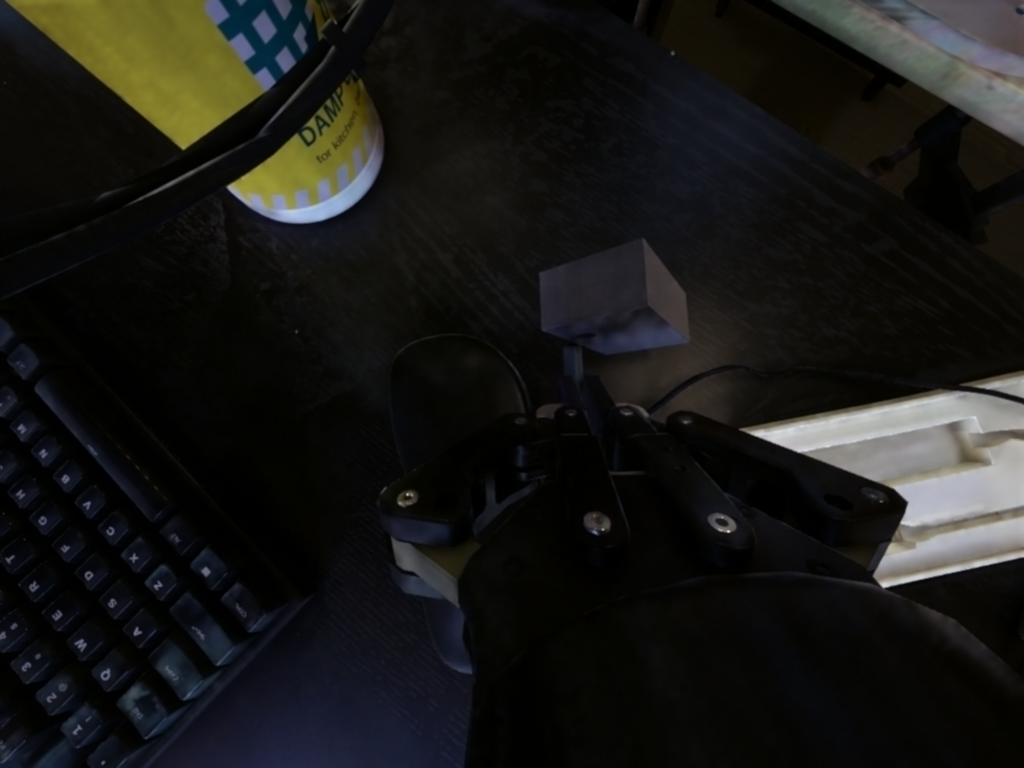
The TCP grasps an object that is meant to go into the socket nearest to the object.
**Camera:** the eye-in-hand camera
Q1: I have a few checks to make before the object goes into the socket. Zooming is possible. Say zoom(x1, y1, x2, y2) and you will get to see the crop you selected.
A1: zoom(510, 290, 610, 390)
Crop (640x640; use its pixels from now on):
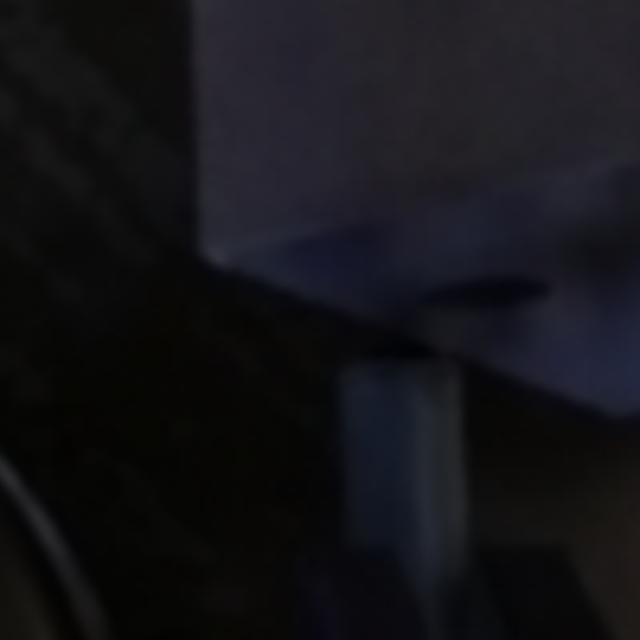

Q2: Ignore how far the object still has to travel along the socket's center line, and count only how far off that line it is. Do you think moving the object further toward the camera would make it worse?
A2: No

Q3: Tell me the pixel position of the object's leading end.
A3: (397, 348)

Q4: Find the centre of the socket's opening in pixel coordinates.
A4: (485, 294)

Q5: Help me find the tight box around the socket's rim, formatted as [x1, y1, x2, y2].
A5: [419, 276, 552, 311]

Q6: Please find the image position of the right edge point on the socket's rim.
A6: (552, 289)

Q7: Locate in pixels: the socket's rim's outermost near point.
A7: (486, 277)

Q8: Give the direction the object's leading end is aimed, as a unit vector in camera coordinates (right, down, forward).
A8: [-0.03, -0.99, 0.11]

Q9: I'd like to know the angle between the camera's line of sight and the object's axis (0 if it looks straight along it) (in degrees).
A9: 78 degrees

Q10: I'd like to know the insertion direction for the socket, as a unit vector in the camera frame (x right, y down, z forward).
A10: [-0.02, -0.99, 0.13]

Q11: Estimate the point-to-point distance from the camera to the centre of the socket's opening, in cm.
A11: 18.1 cm

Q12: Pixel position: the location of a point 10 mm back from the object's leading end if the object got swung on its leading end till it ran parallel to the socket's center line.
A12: (402, 472)

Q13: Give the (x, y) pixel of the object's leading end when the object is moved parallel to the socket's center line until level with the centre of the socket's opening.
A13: (395, 311)
